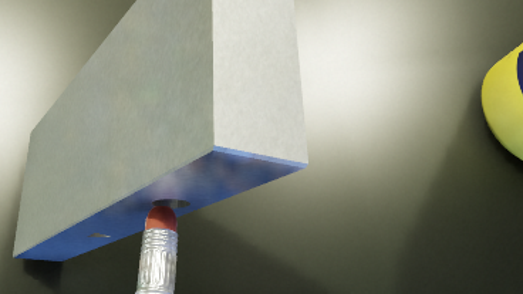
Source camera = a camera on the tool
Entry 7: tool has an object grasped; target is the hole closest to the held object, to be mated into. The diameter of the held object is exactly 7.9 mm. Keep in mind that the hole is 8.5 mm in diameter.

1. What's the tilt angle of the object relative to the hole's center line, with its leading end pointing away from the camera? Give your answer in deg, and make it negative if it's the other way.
11
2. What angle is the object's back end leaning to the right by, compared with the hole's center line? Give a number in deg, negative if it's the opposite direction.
-3
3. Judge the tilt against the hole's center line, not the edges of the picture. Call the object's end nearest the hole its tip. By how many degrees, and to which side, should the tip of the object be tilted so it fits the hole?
3° to the left
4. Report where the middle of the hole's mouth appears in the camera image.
(171, 203)
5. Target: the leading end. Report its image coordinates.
(162, 207)
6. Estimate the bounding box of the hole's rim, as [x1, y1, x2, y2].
[151, 199, 190, 208]
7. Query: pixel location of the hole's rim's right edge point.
(190, 204)
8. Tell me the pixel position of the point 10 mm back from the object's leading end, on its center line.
(158, 252)
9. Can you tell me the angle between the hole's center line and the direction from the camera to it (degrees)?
77
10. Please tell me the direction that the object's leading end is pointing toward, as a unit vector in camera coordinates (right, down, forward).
[0.06, -0.80, 0.60]
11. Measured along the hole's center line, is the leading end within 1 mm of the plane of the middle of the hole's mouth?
yes
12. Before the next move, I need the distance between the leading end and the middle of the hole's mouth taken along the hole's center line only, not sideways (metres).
0.0007
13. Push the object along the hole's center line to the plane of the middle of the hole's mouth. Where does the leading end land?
(162, 204)
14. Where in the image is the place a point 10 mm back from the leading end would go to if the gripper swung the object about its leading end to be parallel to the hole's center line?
(161, 255)
